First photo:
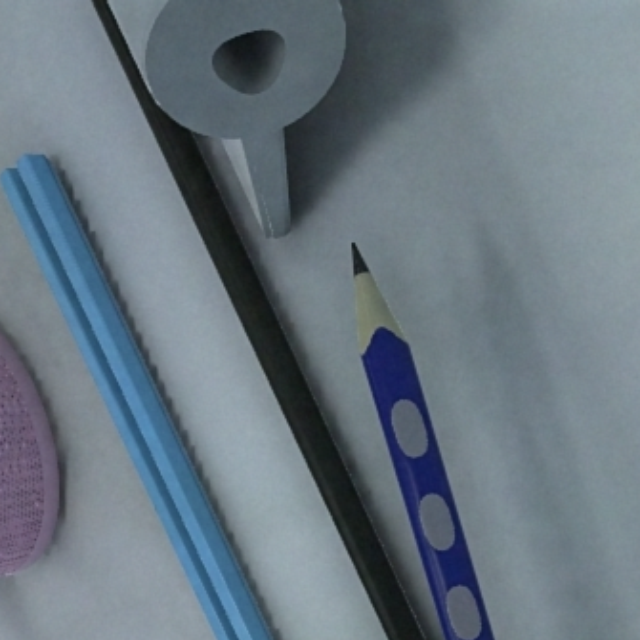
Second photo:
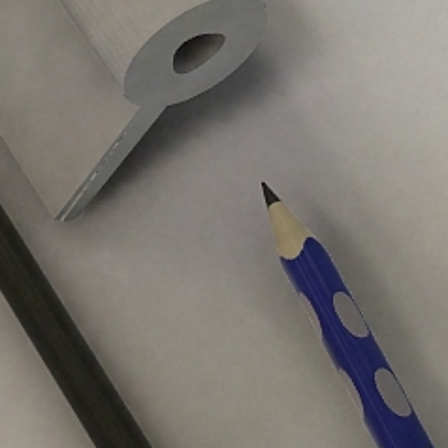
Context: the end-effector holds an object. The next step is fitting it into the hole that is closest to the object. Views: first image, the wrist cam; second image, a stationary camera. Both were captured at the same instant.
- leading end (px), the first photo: (353, 243)
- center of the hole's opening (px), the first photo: (251, 62)
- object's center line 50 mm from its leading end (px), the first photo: (450, 575)
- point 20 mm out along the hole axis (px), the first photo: (318, 213)
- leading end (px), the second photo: (262, 182)
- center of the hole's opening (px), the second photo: (197, 52)
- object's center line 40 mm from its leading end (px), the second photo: (376, 395)
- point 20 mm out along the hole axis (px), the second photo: (264, 146)
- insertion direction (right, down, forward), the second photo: [-0.59, -0.73, 0.35]
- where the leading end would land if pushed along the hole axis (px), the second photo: (192, 83)
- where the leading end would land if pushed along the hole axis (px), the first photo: (288, 98)

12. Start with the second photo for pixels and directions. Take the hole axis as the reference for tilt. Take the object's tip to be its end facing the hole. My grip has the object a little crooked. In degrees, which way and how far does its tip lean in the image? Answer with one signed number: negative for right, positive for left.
-6°

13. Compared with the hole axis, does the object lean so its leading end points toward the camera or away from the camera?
away

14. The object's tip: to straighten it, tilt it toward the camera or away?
Toward, by 5°.

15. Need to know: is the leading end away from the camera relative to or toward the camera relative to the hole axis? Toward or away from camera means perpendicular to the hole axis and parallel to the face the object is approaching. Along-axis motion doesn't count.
away

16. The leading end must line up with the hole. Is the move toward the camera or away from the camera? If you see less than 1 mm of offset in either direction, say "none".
toward

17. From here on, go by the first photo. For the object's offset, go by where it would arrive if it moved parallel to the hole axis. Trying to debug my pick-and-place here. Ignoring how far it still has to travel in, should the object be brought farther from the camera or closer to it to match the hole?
Closer

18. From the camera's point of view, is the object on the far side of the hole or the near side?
The far side

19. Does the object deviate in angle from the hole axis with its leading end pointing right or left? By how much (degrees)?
right, 8 degrees
